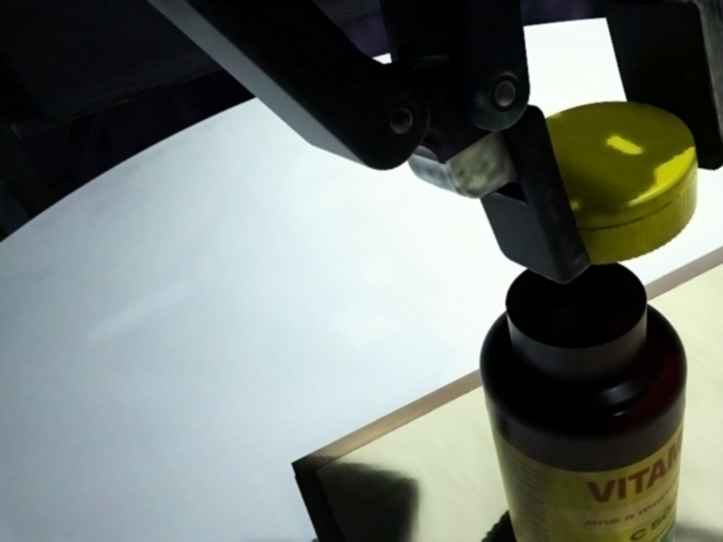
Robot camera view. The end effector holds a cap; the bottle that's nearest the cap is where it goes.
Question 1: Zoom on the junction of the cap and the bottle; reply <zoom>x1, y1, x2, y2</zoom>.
<zoom>333, 60, 723, 450</zoom>
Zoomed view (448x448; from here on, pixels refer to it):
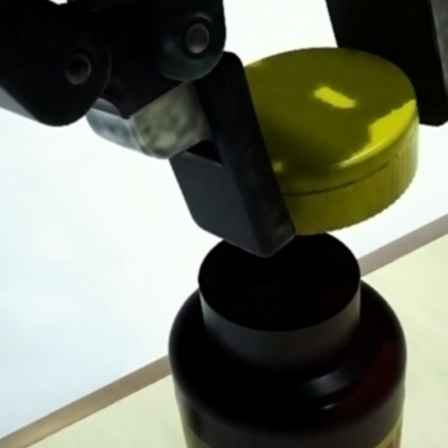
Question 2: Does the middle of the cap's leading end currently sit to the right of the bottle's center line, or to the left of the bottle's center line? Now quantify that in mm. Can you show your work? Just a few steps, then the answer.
Bottom at [306, 163], bottle at [276, 273]
Gap along the axis ≈ 19.5 mm
Pushed straight on, it lands at [308, 237]
Its miss has a component of 34.3 px right
Scale that way ≈ 5.01 px/mm
Offset = 34.3 / 5.01 = 6.8 mm
Answer: 6.8 mm right
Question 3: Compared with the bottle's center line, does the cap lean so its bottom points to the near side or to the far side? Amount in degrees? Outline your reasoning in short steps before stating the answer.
Bottom at [306, 163]
10 mm back along its center line: [301, 123]
If it were straight, that would be at [304, 121]
The difference has a component of 2.2 px to the near side
At about 2.92 px/mm, that's 2.2 / 2.92 = 0.8 mm
Its top leans asin(0.8 / 10) = 5° that way, so its bottom points to the far side
Answer: 5° to the far side
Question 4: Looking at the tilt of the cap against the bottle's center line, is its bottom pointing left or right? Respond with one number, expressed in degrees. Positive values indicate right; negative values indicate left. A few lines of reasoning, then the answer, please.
Bottom at [306, 163]
10 mm back along its center line: [301, 123]
If it were straight, that would be at [304, 121]
The difference has a component of 3.3 px left
At about 5.59 px/mm, that's 3.3 / 5.59 = 0.6 mm
Its top leans asin(0.6 / 10) = 3° that way, so its bottom points right
Answer: 3
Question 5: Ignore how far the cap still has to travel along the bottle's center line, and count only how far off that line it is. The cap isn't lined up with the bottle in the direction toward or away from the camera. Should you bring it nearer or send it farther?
Nearer
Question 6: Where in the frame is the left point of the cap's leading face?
[204, 175]
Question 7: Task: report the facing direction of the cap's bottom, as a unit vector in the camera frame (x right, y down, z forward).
[0.32, 0.69, 0.65]
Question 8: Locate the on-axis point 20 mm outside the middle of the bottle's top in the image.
[270, 198]
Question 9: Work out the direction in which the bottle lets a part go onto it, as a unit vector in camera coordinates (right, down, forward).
[0.25, 0.74, 0.62]
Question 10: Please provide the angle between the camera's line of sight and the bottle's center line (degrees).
46
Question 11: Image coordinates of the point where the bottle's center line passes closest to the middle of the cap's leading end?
[270, 200]
